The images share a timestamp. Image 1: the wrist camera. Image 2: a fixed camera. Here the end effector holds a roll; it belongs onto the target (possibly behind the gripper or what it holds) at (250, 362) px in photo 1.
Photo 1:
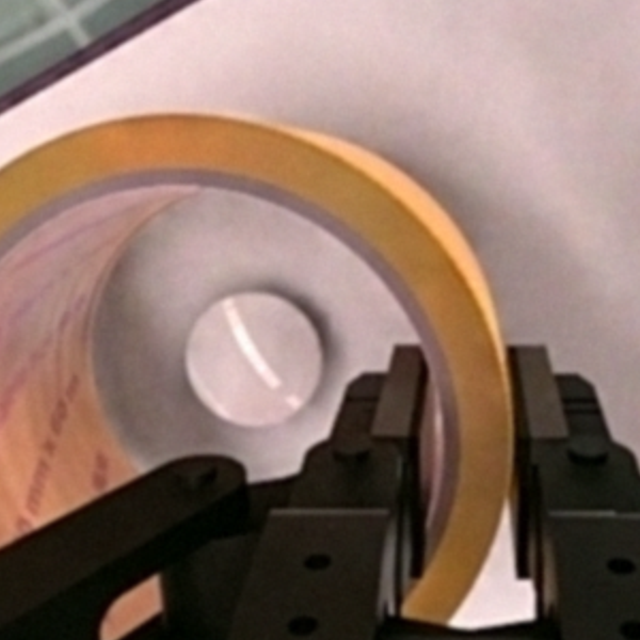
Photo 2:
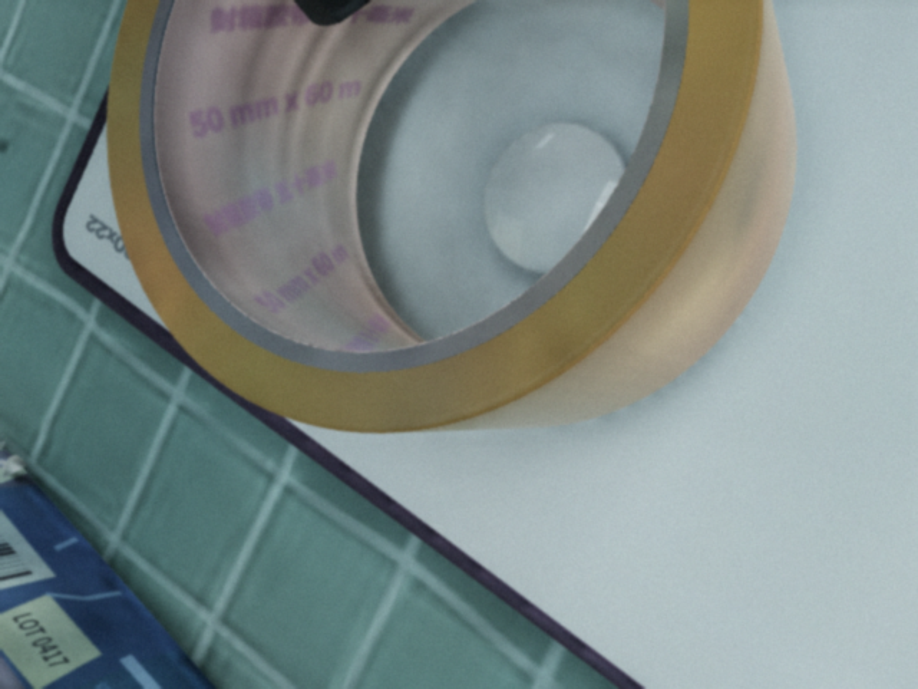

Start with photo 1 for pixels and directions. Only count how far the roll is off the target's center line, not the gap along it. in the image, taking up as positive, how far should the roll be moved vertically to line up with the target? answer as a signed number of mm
-0.9 mm
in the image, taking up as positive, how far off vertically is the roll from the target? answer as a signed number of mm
+0.9 mm
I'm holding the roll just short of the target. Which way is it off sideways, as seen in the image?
Right.
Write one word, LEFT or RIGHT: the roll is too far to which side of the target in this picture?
RIGHT
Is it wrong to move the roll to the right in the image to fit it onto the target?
Yes
